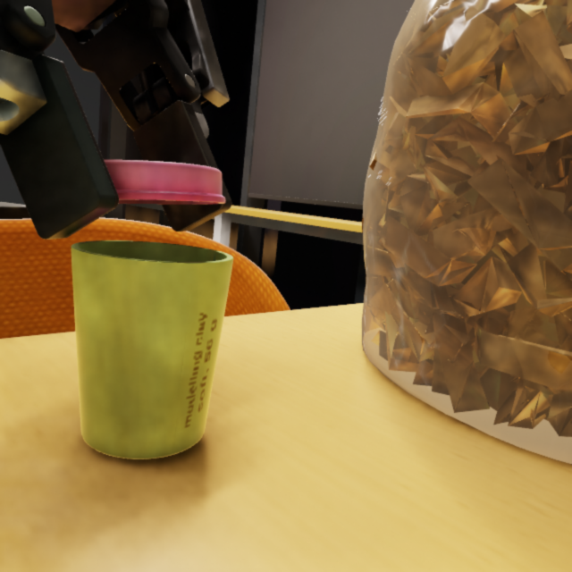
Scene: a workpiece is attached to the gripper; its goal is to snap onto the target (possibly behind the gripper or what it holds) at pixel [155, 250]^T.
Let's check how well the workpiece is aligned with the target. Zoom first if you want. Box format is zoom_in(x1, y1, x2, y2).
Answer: zoom_in(0, 40, 340, 380)
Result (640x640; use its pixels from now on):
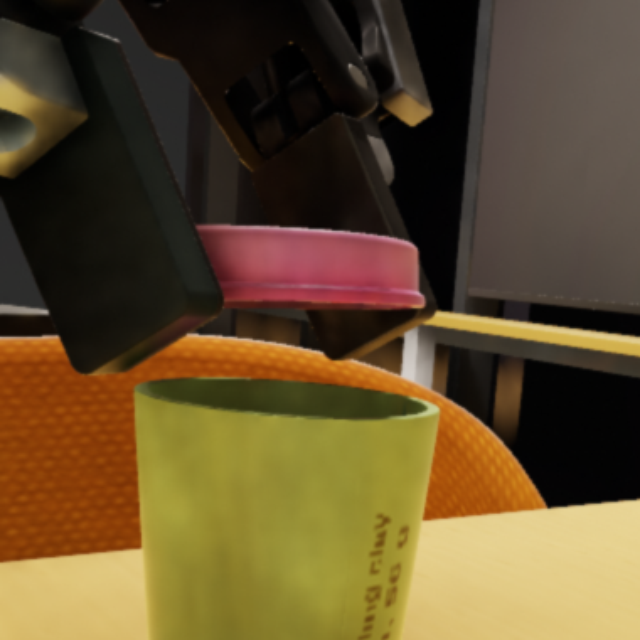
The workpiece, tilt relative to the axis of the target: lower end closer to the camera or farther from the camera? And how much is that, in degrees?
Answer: closer, 3°
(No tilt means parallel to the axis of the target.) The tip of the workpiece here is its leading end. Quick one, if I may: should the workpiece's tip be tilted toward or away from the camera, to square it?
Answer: Away
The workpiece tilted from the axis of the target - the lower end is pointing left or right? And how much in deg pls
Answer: right, 5°
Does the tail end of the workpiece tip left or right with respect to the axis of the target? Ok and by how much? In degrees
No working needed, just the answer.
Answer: left, 5°
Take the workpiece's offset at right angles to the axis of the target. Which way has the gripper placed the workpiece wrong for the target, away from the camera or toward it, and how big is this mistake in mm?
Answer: Away from the camera, 4.5 mm.
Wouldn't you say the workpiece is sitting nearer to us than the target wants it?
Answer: No
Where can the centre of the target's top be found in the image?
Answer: (293, 395)
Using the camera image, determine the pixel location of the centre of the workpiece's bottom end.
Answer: (264, 305)
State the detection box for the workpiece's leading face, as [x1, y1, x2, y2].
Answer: [87, 299, 424, 309]
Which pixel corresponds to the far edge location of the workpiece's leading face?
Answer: (266, 308)
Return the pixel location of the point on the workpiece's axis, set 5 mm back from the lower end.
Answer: (263, 271)
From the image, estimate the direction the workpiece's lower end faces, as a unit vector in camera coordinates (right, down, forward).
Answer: [-0.01, 0.99, 0.13]
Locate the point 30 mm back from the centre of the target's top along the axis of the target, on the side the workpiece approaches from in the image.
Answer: (305, 193)
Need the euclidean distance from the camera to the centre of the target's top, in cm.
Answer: 15.1 cm
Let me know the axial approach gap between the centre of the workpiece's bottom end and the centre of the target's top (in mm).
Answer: 13.1 mm
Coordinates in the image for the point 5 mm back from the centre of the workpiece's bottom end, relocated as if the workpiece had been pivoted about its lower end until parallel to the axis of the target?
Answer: (265, 271)
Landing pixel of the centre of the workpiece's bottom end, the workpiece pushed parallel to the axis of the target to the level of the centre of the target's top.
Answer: (259, 390)
